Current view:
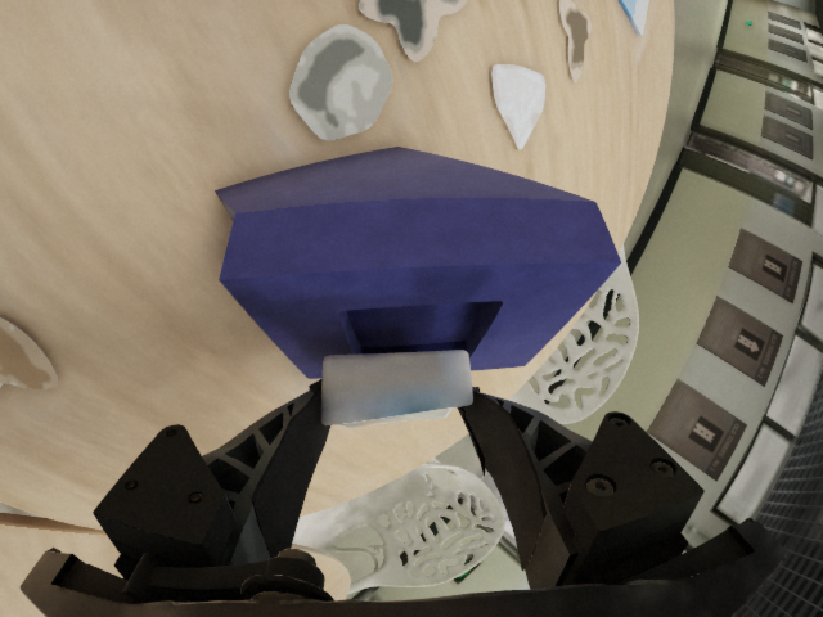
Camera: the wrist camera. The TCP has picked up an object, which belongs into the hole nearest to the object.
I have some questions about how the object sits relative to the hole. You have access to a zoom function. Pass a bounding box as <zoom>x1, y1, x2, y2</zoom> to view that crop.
<zoom>280, 160, 630, 510</zoom>
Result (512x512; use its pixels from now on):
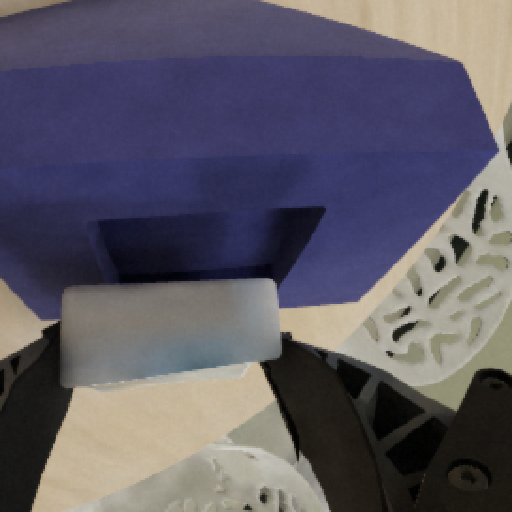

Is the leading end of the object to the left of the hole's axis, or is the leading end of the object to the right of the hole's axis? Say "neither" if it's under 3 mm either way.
left

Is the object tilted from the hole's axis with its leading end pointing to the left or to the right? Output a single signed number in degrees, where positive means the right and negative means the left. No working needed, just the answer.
1

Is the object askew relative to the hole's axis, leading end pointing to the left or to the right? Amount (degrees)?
right, 1°

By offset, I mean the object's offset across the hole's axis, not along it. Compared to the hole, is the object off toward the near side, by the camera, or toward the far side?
Toward the far side, 13.3 mm.

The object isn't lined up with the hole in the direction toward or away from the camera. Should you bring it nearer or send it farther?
Nearer

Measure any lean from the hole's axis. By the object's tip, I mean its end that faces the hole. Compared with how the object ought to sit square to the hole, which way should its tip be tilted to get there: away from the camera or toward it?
Away from the camera

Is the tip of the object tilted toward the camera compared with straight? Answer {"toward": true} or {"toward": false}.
{"toward": true}

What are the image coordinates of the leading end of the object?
(170, 308)

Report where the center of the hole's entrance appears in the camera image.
(201, 266)

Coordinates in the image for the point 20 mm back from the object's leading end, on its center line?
(172, 377)

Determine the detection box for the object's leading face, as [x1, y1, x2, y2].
[58, 275, 275, 329]

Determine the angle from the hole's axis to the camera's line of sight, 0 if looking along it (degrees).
69°

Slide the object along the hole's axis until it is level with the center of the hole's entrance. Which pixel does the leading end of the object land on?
(169, 284)
